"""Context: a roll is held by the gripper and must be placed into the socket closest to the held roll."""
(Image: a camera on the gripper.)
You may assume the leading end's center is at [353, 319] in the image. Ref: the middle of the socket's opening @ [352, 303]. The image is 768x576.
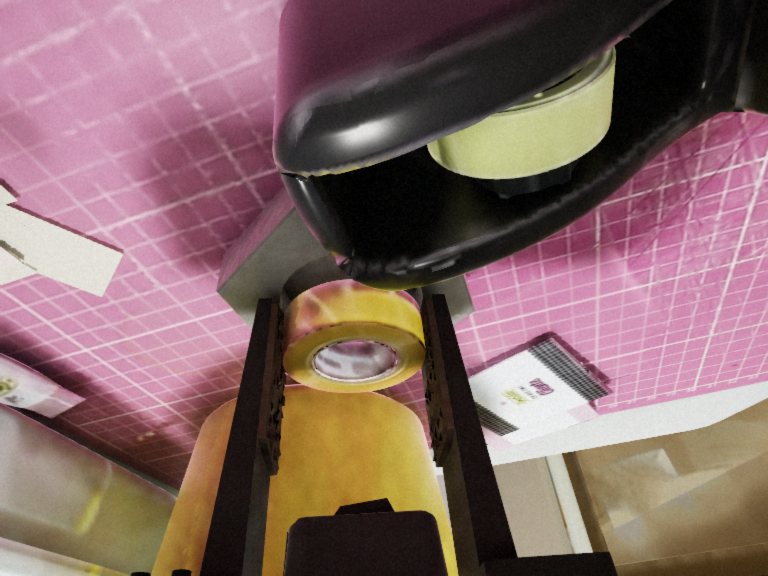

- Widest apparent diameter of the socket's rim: 142 px
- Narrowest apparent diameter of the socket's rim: 91 px
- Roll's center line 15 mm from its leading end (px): [354, 359]
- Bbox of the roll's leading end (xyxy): [284, 278, 419, 353]
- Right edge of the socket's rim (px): [422, 300]
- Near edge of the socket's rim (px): [350, 252]
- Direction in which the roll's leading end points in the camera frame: [-0.07, -0.80, 0.59]
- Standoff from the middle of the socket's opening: 5.3 mm
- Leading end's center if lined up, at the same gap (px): [352, 315]
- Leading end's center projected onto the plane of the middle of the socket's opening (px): [352, 307]
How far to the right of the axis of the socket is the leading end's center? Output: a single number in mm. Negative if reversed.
0.1
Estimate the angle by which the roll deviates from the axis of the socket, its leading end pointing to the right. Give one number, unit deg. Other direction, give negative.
0
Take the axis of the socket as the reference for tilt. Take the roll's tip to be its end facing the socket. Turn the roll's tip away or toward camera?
away
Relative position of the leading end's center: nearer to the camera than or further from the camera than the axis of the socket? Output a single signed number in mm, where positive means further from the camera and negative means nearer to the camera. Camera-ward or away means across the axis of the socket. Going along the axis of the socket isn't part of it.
2.3
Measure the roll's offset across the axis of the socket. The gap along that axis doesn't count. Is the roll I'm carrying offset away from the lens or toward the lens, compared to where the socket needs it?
It's offset away from the lens.
